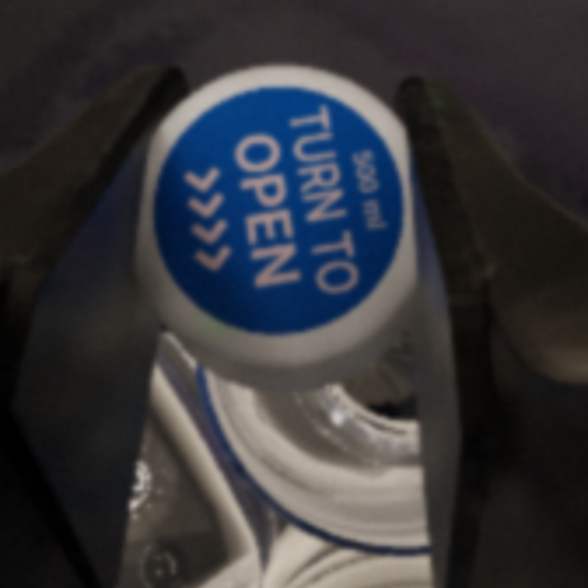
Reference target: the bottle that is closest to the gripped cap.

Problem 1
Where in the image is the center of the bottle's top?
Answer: (417, 331)

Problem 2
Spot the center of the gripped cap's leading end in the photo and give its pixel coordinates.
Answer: (287, 243)

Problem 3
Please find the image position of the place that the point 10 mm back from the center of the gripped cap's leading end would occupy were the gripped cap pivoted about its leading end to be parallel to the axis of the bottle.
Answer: (284, 235)

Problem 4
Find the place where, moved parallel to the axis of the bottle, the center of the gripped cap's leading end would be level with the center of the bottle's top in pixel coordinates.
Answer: (289, 251)

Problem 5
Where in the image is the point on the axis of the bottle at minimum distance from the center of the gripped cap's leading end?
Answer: (424, 330)

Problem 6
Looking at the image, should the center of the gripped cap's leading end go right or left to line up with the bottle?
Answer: right

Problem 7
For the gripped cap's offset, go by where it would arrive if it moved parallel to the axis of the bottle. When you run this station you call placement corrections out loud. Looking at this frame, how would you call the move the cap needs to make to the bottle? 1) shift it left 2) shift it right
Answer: 2

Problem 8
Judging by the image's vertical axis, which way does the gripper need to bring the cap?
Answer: Down

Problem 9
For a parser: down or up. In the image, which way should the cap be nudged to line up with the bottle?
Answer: down

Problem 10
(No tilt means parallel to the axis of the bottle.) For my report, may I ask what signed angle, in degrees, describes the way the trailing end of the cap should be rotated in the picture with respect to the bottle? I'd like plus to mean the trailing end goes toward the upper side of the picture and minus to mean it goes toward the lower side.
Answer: -8°

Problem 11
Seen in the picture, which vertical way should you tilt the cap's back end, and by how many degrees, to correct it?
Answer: Down, 8°
